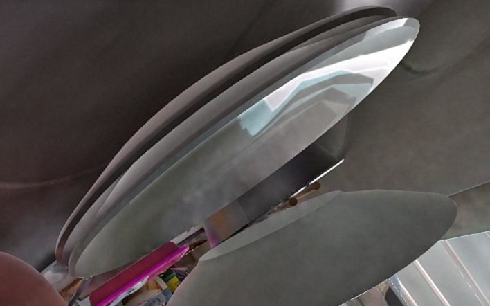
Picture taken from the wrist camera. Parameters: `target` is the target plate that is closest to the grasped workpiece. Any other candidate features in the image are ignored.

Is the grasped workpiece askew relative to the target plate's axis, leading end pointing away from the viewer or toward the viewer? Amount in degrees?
toward, 3 degrees
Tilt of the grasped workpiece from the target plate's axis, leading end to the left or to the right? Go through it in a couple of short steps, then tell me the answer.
Leading end at [266, 225]
20 mm back along its center line: [279, 251]
If it were straight, that would be at [283, 249]
The difference has a component of 4.2 px to the left
At about 1.46 px/mm, that's 4.2 / 1.46 = 2.9 mm
Its rear end leans asin(2.9 / 20) = 8° that way, so its leading end points to the right
Answer: right
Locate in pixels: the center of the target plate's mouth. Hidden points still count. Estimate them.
[238, 177]
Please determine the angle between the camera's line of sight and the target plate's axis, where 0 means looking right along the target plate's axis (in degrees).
82 degrees
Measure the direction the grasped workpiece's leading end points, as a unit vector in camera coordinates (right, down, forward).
[-0.45, -0.89, -0.02]
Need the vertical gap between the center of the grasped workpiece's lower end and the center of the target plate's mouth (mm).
33.2 mm
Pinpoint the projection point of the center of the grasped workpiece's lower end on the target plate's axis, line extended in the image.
[271, 224]
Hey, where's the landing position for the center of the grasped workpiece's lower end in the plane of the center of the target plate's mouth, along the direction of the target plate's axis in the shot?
[238, 185]
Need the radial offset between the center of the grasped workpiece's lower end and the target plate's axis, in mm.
33.5 mm
